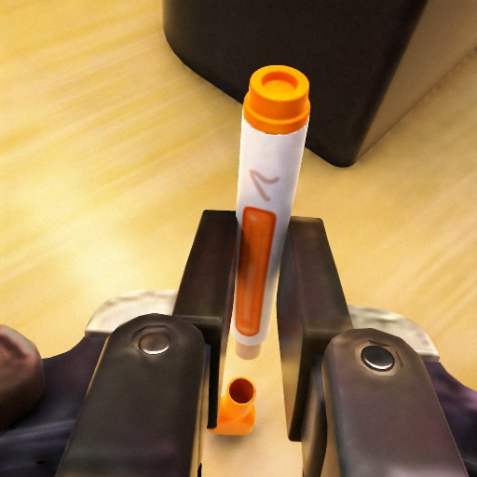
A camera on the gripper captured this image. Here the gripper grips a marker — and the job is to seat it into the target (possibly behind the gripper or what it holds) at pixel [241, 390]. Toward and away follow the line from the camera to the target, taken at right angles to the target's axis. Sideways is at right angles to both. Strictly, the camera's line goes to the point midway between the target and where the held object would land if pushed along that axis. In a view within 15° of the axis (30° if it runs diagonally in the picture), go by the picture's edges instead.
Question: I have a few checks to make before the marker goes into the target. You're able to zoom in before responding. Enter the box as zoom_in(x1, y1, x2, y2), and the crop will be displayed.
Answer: zoom_in(180, 310, 330, 460)
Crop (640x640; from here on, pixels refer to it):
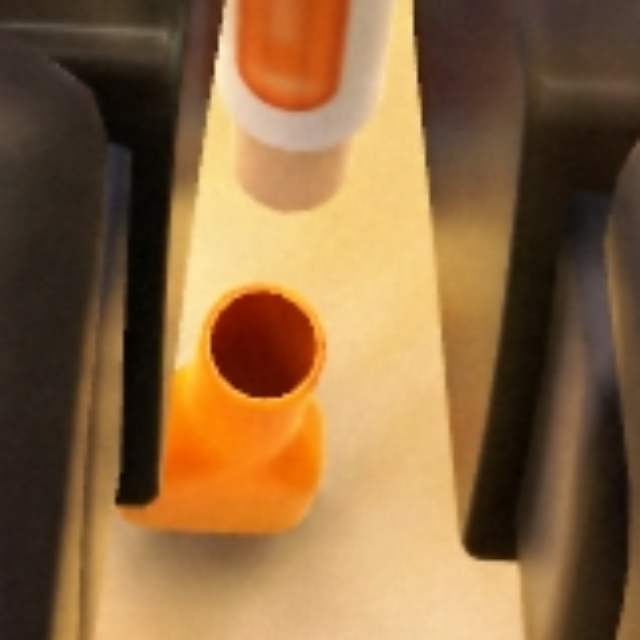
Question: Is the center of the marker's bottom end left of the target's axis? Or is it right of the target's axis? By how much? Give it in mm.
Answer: Left, 2.2 mm
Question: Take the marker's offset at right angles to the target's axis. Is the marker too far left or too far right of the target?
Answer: left
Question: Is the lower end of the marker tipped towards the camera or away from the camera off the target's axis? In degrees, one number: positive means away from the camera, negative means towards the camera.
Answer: -2
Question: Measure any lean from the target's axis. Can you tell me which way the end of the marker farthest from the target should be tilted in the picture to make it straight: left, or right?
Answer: Right
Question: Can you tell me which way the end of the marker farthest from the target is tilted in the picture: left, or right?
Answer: Left
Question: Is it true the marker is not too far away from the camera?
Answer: Yes
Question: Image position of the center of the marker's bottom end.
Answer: (284, 204)
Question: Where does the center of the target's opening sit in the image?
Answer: (263, 344)
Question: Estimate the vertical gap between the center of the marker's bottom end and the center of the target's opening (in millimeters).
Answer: 35.3 mm
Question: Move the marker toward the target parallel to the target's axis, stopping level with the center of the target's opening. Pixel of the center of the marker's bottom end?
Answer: (229, 359)
